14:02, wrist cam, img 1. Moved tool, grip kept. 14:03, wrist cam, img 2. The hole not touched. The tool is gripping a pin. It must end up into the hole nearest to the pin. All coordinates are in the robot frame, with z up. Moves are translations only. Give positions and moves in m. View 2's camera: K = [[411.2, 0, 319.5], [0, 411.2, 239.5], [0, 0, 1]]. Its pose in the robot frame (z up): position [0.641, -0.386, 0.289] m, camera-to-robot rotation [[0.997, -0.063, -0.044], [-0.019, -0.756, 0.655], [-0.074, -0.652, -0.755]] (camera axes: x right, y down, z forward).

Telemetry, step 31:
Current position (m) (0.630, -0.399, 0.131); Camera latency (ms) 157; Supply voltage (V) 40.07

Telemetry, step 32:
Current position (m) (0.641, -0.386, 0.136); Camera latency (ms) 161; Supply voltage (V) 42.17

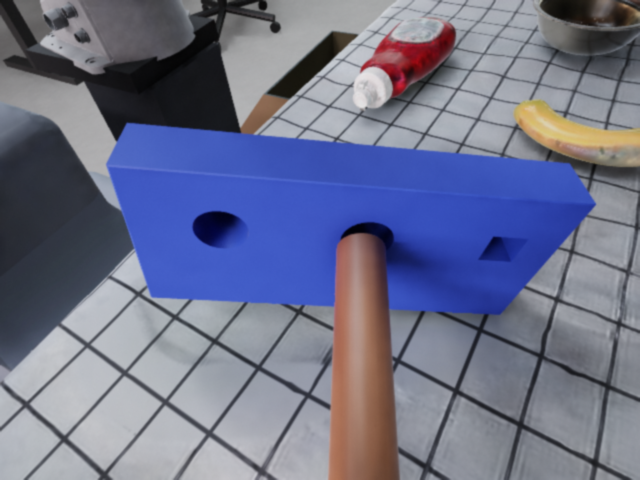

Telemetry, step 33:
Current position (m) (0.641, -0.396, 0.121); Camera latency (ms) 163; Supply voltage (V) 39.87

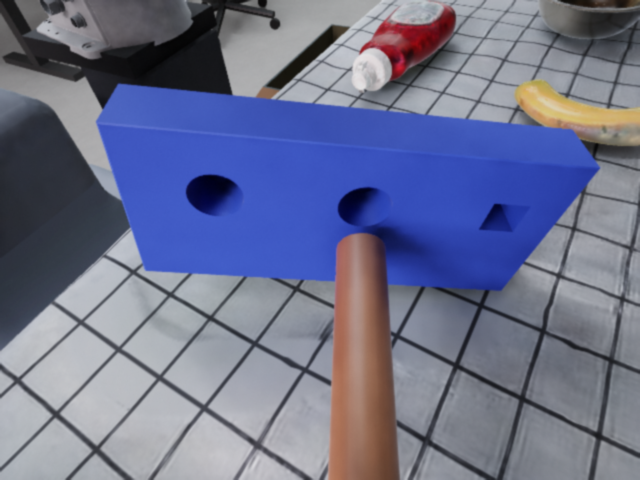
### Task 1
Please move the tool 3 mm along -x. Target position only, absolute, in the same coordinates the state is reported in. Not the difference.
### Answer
(0.638, -0.396, 0.121)

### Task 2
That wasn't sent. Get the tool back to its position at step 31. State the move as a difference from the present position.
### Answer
(-0.011, -0.003, 0.010)
